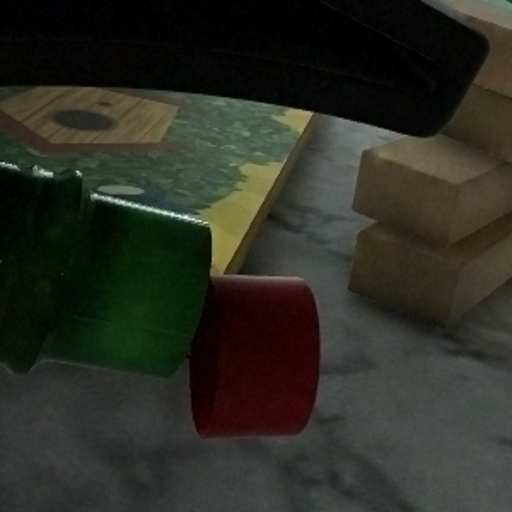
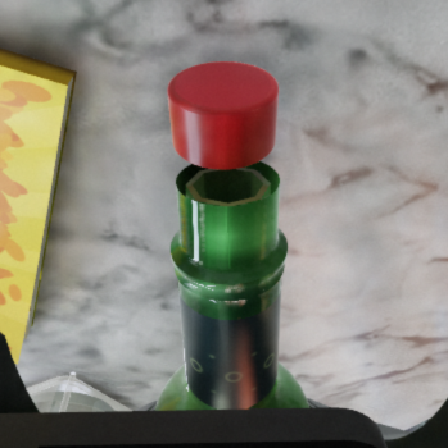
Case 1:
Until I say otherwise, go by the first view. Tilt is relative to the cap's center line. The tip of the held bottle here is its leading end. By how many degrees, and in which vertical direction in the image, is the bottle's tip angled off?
10° down

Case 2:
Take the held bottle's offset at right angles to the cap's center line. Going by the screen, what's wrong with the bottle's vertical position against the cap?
It's high

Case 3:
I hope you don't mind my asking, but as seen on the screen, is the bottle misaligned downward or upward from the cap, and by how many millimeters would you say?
Upward, 8.0 mm

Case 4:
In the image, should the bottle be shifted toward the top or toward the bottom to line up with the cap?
Toward the bottom

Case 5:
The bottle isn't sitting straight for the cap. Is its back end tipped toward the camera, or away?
Toward

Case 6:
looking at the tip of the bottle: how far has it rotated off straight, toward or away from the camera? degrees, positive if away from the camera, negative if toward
+6°

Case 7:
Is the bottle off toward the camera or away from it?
toward

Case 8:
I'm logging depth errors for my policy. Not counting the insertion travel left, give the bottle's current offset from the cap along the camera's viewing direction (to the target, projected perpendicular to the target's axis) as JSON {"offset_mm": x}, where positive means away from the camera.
{"offset_mm": -5.3}

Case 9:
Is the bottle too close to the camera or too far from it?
Too close
